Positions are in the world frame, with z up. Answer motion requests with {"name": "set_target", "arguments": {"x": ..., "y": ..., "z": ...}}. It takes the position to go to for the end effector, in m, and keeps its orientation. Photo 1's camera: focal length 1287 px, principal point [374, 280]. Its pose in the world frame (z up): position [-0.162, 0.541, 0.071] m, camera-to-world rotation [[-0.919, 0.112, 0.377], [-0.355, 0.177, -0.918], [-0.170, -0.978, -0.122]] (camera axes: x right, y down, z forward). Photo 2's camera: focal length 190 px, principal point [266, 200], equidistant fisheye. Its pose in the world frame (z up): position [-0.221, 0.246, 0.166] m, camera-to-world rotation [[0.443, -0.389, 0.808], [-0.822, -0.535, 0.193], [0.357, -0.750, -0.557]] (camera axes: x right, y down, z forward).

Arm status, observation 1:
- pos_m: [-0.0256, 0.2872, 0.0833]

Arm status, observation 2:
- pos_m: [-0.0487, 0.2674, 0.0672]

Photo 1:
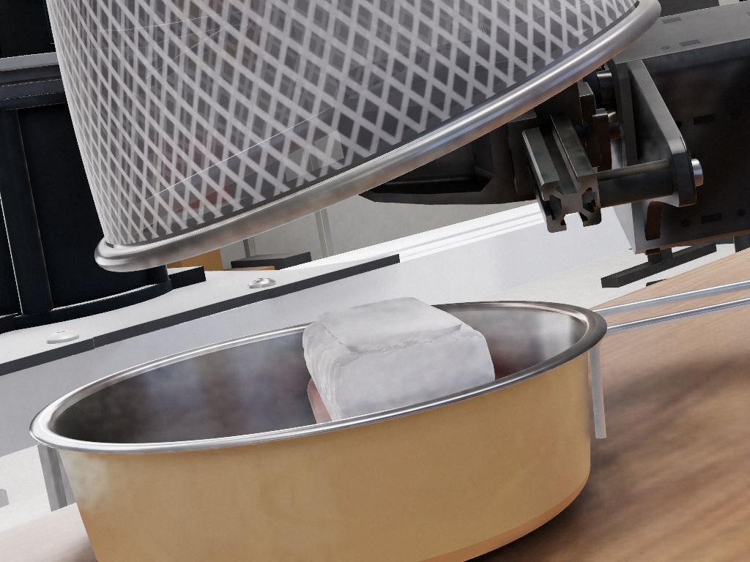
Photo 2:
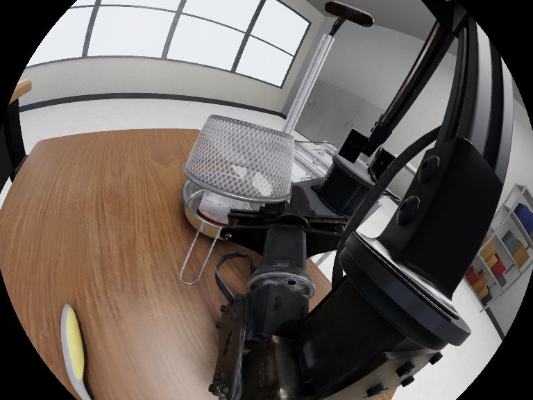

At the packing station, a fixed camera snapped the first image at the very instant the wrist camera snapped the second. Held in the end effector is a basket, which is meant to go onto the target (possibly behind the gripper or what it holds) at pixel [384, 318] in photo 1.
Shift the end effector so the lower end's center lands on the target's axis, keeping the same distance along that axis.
{"name": "set_target", "arguments": {"x": -0.0468, "y": 0.2730, "z": 0.0672}}
